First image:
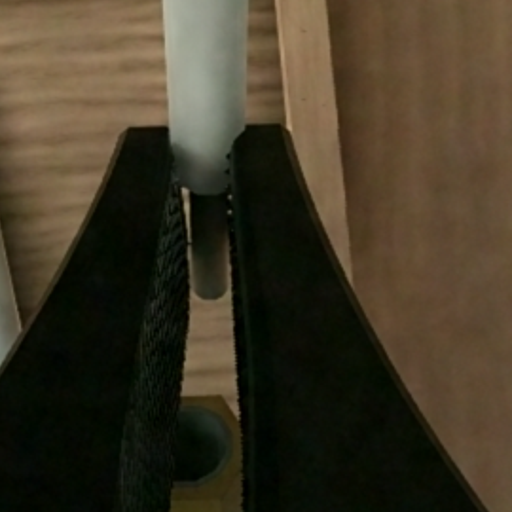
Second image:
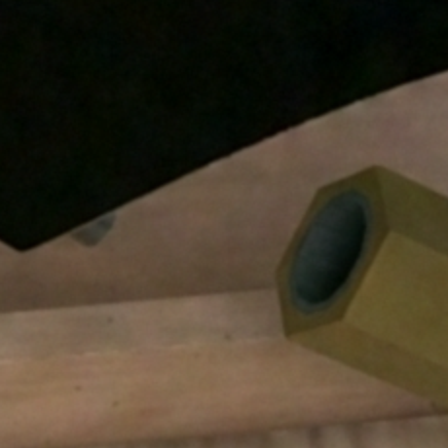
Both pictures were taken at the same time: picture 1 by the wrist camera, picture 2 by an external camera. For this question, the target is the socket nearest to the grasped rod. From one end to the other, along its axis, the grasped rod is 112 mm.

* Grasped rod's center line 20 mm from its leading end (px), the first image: [208, 180]
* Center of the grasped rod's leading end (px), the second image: [100, 226]
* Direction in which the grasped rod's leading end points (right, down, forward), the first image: [-0.02, 0.78, 0.63]
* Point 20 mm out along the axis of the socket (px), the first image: [179, 335]
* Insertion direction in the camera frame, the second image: [0.87, 0.32, 0.37]

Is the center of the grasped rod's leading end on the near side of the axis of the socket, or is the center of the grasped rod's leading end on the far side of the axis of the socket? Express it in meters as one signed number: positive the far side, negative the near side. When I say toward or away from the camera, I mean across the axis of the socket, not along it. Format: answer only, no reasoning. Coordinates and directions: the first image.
+0.0096

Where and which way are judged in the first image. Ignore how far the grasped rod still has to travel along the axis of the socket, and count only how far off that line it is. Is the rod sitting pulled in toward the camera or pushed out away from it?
Pushed out away from the camera, 9.6 mm.
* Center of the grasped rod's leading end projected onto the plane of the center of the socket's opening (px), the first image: [214, 380]
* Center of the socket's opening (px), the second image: [329, 252]
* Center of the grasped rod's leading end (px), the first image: [210, 286]

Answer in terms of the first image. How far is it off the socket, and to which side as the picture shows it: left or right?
4.1 mm to the right
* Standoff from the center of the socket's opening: 0.0177 m
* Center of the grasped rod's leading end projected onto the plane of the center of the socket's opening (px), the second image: [260, 295]
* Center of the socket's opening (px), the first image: [187, 445]

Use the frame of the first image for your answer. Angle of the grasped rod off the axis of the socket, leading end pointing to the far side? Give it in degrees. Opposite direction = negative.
+10
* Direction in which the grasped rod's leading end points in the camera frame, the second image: [0.78, 0.43, 0.45]

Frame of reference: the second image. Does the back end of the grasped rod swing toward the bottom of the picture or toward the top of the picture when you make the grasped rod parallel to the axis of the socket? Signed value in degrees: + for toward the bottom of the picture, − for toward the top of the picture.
+9

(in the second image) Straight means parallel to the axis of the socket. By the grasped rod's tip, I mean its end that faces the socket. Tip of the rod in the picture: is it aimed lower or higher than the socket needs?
lower
